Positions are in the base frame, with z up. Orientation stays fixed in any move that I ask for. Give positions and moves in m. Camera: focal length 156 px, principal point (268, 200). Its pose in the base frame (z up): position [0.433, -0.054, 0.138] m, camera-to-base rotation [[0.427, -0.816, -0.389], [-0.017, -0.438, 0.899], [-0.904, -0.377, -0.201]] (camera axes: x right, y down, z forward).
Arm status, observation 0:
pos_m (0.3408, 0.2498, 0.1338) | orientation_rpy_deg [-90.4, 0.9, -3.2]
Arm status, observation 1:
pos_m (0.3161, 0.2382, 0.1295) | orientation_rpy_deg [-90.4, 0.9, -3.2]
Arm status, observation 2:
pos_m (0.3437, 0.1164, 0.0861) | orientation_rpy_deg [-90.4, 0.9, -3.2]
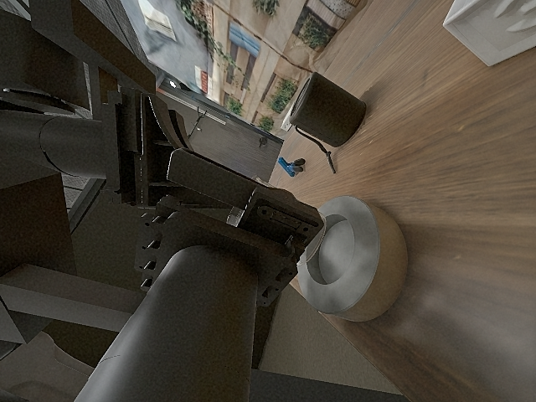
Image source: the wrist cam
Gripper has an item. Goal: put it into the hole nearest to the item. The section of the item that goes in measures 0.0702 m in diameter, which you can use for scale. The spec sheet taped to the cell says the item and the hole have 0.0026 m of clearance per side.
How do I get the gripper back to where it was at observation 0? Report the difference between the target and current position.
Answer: (-0.0029, 0.1334, 0.0477)
